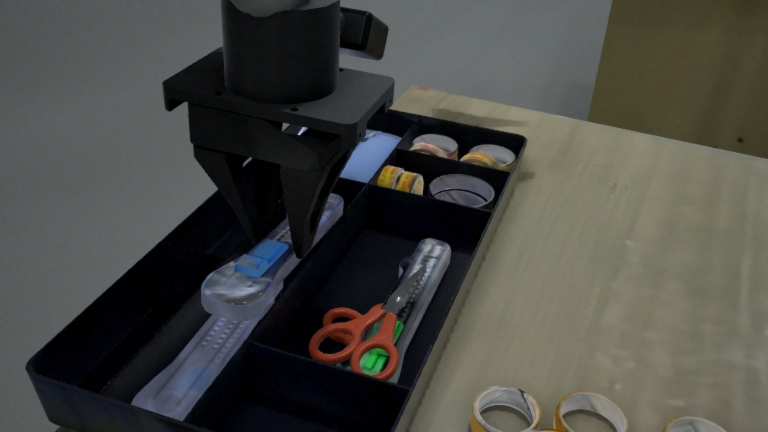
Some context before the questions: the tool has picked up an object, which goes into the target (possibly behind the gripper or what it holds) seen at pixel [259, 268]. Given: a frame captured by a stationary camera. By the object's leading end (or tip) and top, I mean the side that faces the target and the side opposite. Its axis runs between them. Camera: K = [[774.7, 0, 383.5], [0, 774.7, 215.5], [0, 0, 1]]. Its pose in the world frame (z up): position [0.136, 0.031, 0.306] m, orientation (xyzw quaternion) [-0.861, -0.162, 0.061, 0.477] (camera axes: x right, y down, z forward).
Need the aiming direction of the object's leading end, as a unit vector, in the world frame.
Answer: [-0.01, -0.11, -0.99]

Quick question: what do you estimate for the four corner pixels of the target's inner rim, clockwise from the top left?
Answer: (309, 170), (366, 183), (181, 422), (99, 395)

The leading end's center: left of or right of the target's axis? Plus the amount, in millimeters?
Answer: 11.2 mm right

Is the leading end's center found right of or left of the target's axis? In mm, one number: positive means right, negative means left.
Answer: 11.2

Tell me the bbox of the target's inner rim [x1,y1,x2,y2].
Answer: [99, 170, 366, 422]

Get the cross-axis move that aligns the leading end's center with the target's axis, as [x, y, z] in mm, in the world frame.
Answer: [-8.6, -7.5, 0.0]

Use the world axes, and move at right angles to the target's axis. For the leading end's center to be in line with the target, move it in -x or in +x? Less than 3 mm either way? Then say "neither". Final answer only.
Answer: -x

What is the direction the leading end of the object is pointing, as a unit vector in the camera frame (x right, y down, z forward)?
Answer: [-0.10, 0.89, 0.45]

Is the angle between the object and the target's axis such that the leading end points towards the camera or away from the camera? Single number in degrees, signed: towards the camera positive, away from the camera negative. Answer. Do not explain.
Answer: 5

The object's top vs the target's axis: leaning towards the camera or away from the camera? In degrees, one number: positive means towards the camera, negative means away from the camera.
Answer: -5

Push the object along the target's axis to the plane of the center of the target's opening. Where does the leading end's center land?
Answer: (278, 265)

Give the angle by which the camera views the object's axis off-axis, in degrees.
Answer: 60

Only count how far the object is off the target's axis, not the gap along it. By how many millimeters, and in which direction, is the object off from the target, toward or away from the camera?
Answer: 2.6 mm away from the camera

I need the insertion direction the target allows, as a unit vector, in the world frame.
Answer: [0.00, 0.00, -1.00]

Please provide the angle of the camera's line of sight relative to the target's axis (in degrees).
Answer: 54

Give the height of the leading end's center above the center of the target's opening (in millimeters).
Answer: 9.0

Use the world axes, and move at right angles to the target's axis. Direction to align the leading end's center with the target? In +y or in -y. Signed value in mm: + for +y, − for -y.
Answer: -7.5

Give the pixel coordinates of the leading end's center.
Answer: (278, 252)
